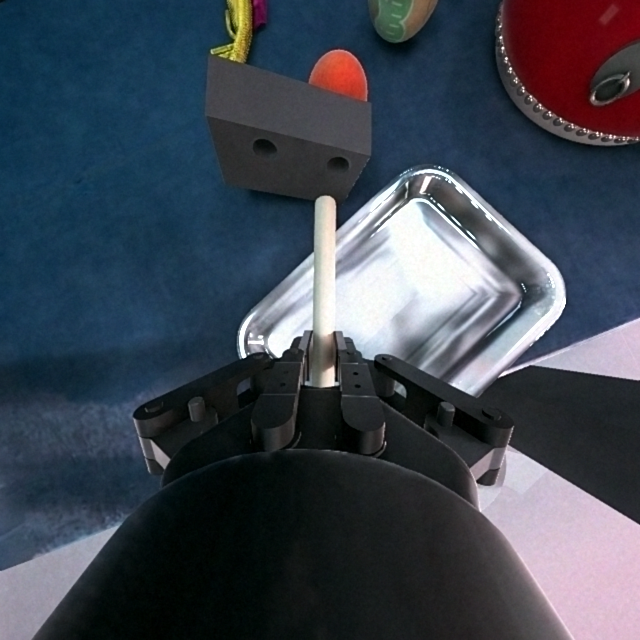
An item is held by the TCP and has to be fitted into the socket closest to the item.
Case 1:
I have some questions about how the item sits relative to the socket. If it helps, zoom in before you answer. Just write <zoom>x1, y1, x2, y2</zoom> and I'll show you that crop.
<zoom>240, 140, 410, 310</zoom>
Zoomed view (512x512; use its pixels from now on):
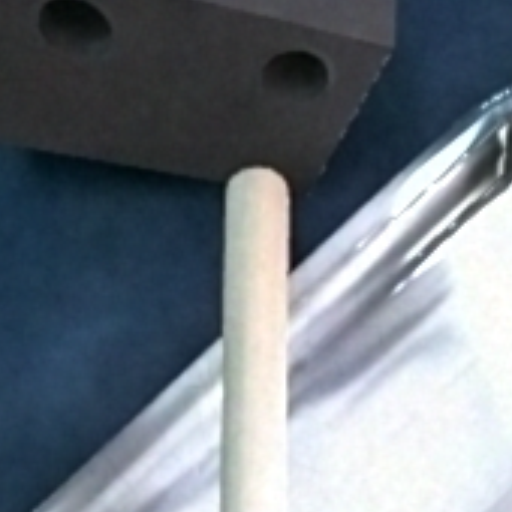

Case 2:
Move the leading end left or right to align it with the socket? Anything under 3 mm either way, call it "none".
right

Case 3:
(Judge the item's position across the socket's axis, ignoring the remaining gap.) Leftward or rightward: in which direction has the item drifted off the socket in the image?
Leftward

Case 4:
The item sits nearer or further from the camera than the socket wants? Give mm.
Further, 7.3 mm.

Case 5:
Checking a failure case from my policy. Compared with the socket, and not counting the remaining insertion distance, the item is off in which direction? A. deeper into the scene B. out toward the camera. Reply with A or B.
A

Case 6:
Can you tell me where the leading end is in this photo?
(257, 181)

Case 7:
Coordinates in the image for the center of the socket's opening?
(294, 78)

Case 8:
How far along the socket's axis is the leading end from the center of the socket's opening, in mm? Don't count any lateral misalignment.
23.0 mm

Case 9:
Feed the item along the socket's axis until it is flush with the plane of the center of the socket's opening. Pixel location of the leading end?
(258, 100)

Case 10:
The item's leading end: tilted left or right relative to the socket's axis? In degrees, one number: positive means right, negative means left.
0

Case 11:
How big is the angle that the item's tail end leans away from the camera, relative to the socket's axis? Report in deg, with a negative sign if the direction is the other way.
-1

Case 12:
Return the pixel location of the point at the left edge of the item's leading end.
(229, 182)

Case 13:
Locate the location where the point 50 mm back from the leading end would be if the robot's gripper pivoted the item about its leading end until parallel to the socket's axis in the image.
(253, 364)

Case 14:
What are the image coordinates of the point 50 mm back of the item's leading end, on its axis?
(254, 362)

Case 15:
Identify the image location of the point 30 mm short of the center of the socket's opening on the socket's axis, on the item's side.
(292, 189)
